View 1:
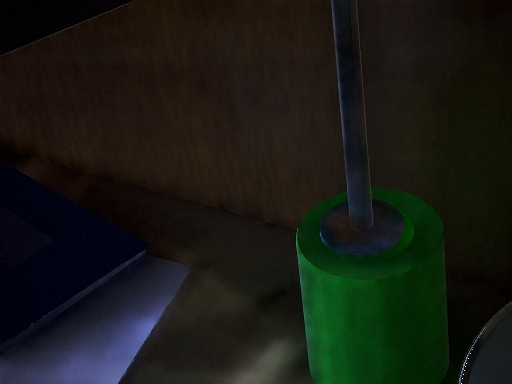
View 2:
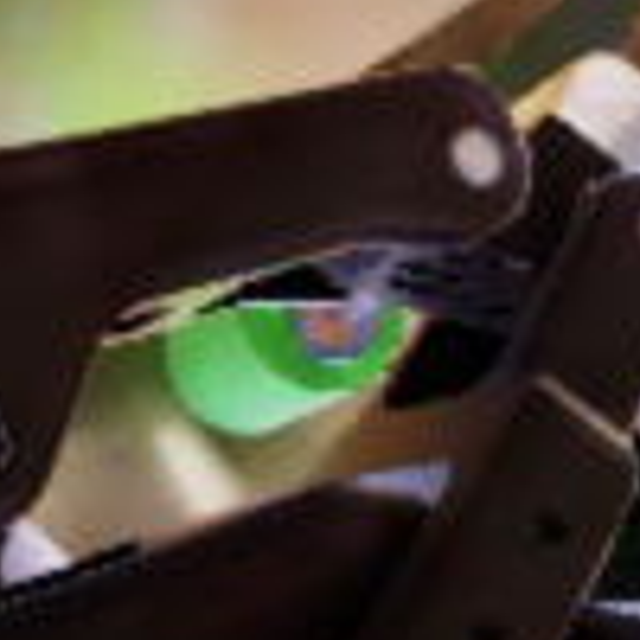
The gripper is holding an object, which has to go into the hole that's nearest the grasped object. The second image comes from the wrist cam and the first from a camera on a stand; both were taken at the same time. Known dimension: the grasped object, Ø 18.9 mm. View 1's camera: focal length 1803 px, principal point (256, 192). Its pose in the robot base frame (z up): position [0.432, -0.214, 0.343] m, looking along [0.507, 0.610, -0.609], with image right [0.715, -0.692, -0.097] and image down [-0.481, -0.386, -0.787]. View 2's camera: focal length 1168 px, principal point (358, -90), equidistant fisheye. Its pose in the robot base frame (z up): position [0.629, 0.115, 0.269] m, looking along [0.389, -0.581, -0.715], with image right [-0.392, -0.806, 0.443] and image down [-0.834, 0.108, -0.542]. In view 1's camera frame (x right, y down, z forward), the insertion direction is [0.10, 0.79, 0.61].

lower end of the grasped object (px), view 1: (362, 231)
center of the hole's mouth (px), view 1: (369, 232)
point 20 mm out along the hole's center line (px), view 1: (363, 161)
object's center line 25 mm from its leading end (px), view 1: (355, 143)
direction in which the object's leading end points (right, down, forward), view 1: [0.10, 0.77, 0.63]
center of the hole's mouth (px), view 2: (321, 303)
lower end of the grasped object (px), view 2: (329, 312)
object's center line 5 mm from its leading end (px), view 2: (342, 304)
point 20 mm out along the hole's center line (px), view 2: (372, 270)
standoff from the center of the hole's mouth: 2 mm
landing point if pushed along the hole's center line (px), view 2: (325, 314)
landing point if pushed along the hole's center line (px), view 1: (362, 236)
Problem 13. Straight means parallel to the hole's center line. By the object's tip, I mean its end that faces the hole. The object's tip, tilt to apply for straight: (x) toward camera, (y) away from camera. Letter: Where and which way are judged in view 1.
x
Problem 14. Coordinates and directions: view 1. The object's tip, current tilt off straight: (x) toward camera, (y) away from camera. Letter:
y
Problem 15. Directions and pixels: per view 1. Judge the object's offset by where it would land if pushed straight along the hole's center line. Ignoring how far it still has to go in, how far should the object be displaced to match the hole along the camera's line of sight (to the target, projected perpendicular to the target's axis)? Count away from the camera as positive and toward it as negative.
+1 mm
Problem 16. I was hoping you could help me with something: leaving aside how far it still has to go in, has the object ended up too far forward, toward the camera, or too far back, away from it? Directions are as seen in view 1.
forward
